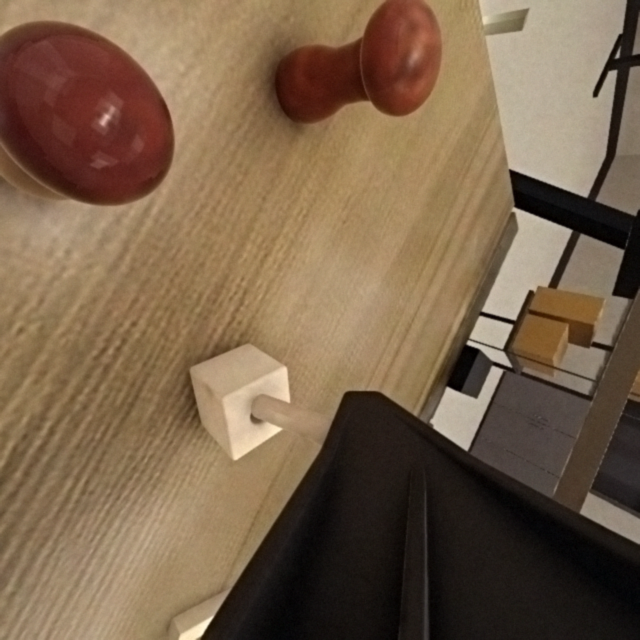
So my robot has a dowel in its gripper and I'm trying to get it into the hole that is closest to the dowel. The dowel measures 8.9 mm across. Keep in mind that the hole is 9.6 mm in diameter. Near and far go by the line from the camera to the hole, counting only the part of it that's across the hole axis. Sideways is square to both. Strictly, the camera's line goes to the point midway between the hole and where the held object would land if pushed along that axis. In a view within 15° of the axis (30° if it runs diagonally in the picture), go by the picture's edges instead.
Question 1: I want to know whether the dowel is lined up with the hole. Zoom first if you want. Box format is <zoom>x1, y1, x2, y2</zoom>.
<zoom>210, 360, 330, 480</zoom>
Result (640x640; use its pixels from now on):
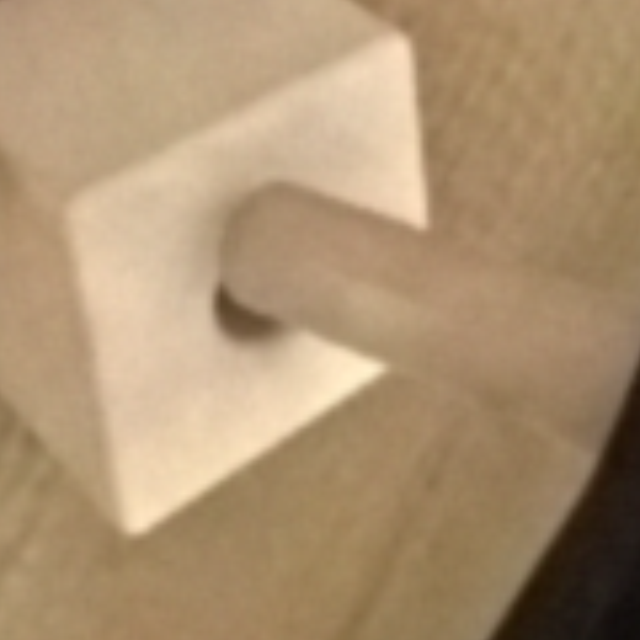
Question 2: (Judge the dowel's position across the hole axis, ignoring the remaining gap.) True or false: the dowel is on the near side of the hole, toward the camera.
True
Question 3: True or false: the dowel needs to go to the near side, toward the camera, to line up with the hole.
False
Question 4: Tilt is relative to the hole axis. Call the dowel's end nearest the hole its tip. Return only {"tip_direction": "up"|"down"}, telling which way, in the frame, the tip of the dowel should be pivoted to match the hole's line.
{"tip_direction": "up"}
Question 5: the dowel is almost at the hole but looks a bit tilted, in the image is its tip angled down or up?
its tip is angled down.
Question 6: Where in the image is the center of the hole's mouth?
(279, 285)
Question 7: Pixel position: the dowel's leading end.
(264, 242)
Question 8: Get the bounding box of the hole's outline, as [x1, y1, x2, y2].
[218, 220, 336, 350]
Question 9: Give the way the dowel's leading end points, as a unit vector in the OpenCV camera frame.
[-0.79, -0.10, 0.60]
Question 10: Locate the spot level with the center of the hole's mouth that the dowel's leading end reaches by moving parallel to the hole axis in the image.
(253, 232)
